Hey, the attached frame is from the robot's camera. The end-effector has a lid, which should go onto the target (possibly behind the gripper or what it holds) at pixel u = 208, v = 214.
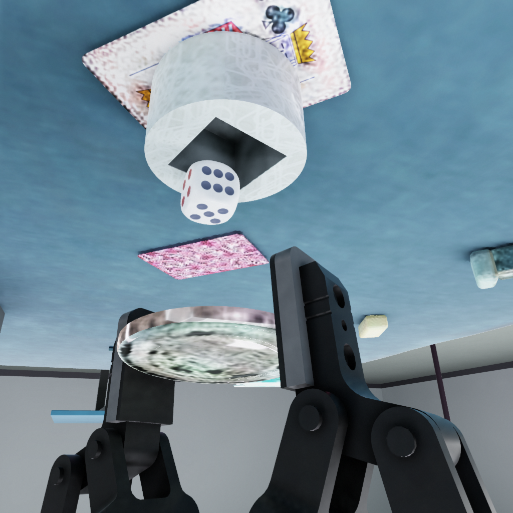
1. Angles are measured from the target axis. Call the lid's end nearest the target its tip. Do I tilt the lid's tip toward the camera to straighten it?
Yes.

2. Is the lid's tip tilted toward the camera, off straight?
No.

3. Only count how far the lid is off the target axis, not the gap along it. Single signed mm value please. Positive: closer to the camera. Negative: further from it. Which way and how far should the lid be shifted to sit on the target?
1.3

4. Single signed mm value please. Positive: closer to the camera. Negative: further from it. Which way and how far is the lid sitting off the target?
-1.3
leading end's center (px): [218, 347]
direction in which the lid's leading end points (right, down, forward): [-0.01, -0.84, 0.53]
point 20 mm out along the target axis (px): [206, 265]
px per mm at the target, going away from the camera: 1.4
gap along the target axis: 46.8 mm
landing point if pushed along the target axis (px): [221, 216]
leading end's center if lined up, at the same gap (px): [203, 346]
